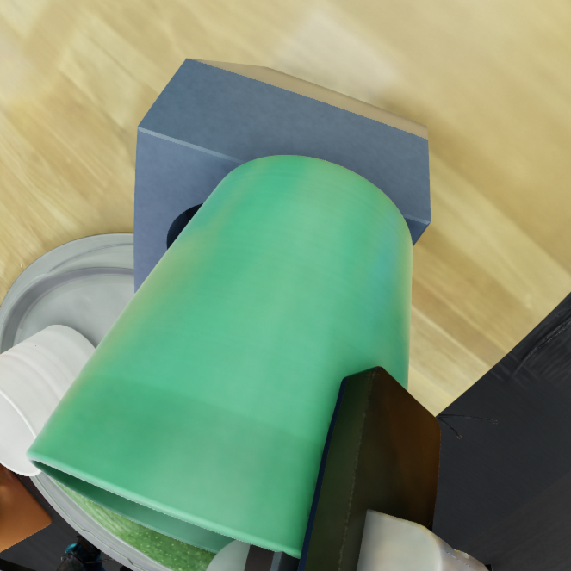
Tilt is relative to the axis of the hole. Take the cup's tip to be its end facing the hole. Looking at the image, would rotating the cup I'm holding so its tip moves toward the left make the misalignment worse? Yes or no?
No
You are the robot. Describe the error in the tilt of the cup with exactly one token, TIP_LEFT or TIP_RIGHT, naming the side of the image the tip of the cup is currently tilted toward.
TIP_RIGHT
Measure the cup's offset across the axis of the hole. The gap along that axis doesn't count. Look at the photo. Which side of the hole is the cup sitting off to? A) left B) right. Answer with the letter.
B
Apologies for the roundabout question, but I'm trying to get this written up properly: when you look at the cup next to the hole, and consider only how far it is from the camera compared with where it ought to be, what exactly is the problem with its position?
It's too close to the camera
